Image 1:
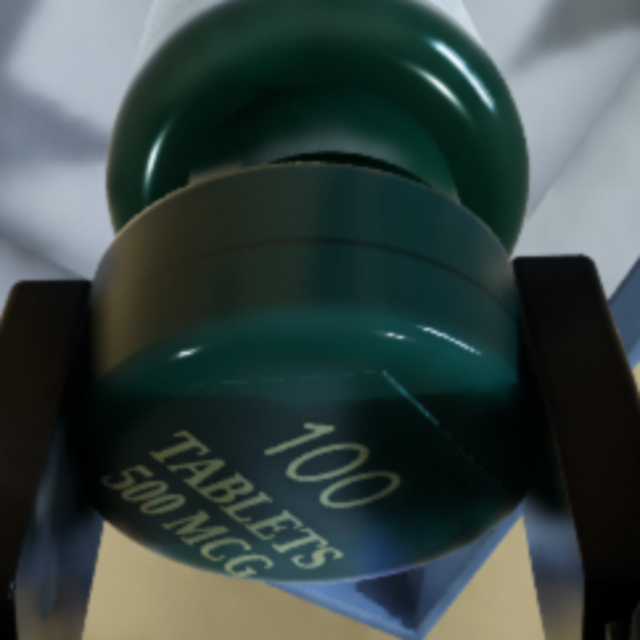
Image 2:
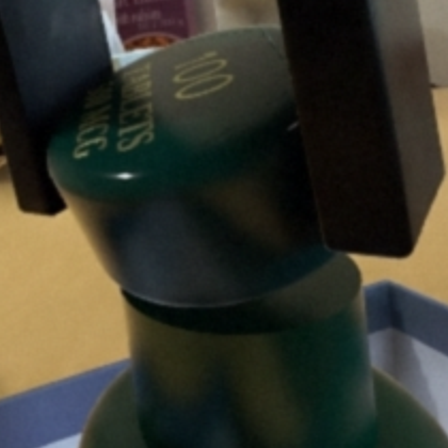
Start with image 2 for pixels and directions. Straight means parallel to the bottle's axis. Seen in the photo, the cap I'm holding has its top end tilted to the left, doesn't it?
Yes
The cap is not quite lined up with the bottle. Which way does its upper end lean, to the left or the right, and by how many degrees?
To the left, 12°
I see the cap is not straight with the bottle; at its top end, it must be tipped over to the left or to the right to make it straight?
It must be tipped to the right.
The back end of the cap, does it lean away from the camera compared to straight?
No
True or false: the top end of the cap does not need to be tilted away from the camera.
False
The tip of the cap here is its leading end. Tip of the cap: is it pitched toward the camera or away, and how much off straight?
Away, 20°
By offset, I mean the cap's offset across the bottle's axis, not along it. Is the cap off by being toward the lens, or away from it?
Away from the lens, 4.6 mm.
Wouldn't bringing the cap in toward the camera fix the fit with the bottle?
Yes
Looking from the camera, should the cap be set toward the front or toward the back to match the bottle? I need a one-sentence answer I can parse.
It should be set toward the front.
